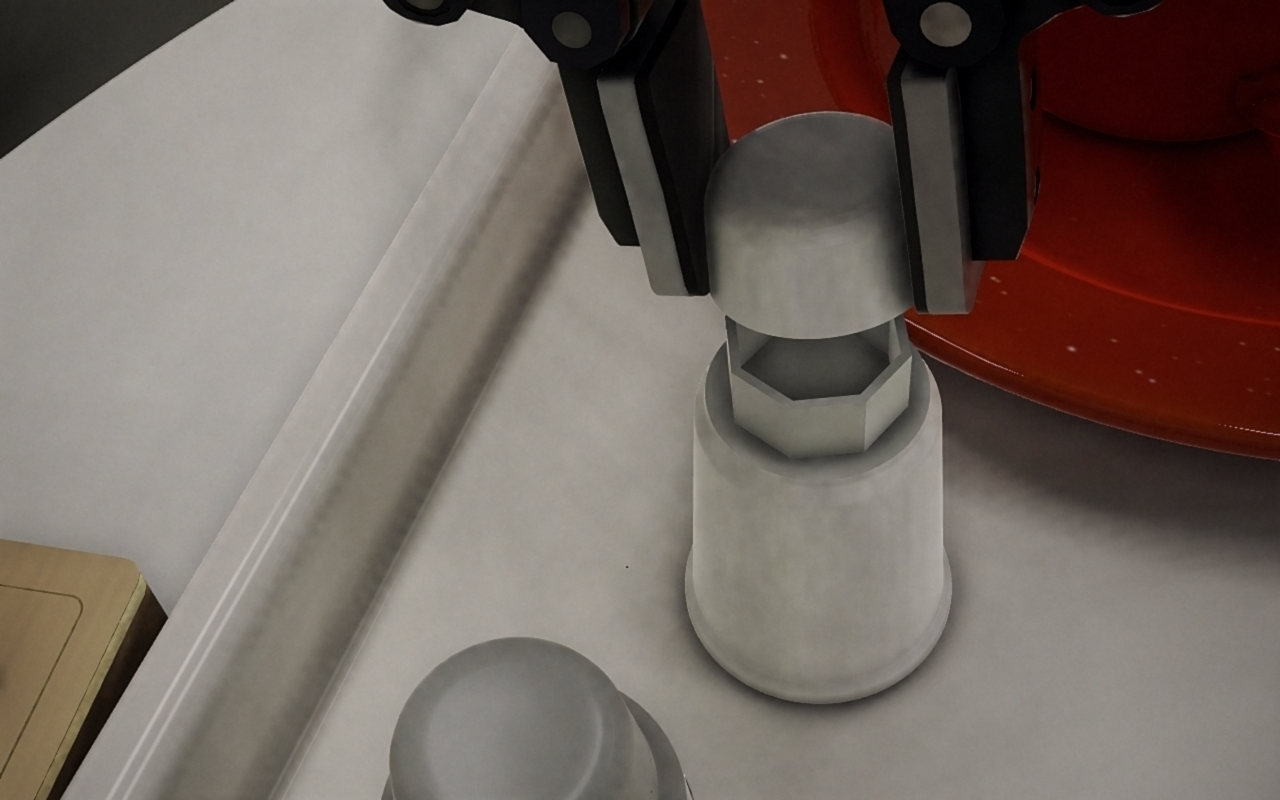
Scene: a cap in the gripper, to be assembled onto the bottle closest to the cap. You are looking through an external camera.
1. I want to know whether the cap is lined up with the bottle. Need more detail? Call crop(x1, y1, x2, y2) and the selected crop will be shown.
crop(650, 110, 1020, 480)
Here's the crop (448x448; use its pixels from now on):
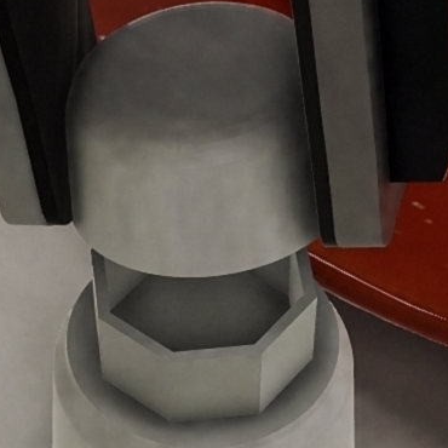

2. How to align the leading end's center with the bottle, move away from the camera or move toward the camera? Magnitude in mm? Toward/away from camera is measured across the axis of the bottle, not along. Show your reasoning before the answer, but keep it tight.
Leading end at (211, 182), bottle at (201, 273)
Gap along the axis ≈ 9.8 mm
Pushed straight on, it lands at (211, 239)
Its miss has a component of 33.2 px away from the camera
Scale that way ≈ 6.65 px/mm
Offset = 33.2 / 6.65 = 5.0 mm
Answer: toward, 5.0 mm

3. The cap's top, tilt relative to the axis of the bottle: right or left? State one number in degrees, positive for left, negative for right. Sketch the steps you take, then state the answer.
Leading end at (211, 182)
10 mm back along its center line: (200, 109)
If it were straight, that would be at (211, 118)
The difference has a component of 11.2 px left
At about 9.34 px/mm, that's 11.2 / 9.34 = 1.2 mm
Its top leans asin(1.2 / 10) = 7° that way, so its leading end points right
Answer: 7

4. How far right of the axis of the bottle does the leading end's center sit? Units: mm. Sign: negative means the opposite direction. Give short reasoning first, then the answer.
Leading end at (211, 182), bottle at (201, 273)
Gap along the axis ≈ 9.8 mm
Pushed straight on, it lands at (211, 239)
Its miss has a component of 9.3 px right
Scale that way ≈ 8.78 px/mm
Offset = 9.3 / 8.78 = 1.1 mm
Answer: 1.1

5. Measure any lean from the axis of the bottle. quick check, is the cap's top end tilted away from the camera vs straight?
yes

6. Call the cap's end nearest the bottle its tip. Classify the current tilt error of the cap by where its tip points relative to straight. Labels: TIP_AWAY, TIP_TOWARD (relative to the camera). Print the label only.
TIP_TOWARD

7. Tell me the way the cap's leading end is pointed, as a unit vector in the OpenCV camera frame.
[0.19, 0.73, 0.66]

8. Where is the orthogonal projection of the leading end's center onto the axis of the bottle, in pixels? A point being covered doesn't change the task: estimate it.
(201, 215)
